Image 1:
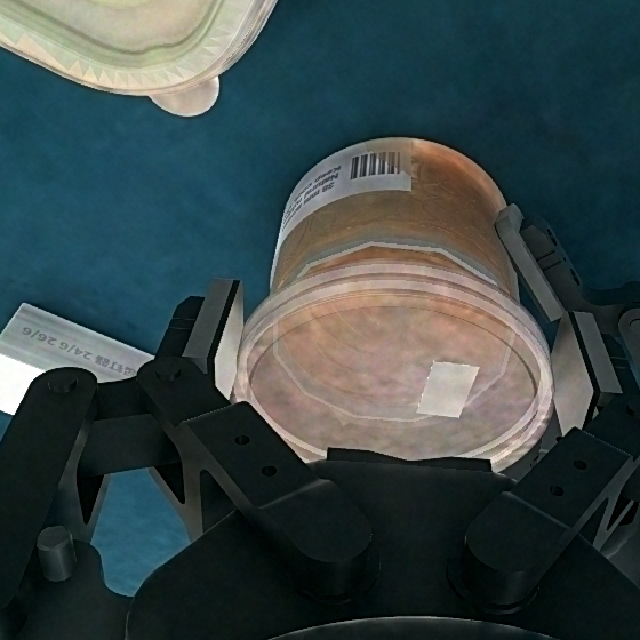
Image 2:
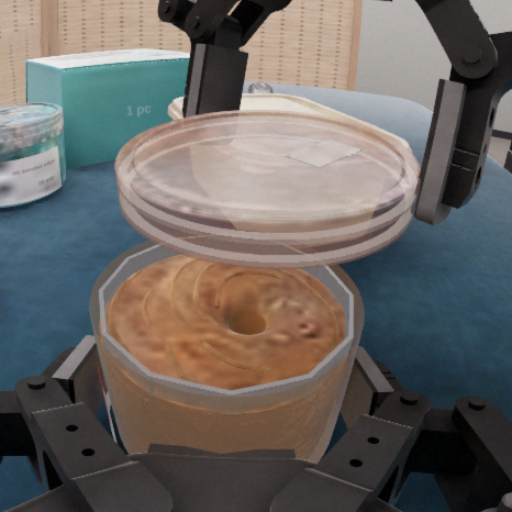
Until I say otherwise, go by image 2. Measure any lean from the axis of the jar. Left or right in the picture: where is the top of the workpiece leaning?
Left
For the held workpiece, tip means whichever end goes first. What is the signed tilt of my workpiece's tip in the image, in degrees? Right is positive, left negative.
2.6°
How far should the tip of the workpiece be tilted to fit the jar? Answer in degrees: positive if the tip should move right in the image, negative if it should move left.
-2.6°
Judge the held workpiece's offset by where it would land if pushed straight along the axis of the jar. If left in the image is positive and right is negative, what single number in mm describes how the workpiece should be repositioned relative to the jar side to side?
+9.7 mm
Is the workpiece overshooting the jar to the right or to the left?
right
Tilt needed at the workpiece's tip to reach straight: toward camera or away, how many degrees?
Toward, 2.8°
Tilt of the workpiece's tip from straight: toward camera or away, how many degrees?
Away, 2.8°
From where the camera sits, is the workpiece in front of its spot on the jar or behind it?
behind
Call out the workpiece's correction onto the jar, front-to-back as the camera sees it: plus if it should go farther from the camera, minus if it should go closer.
-13.0 mm
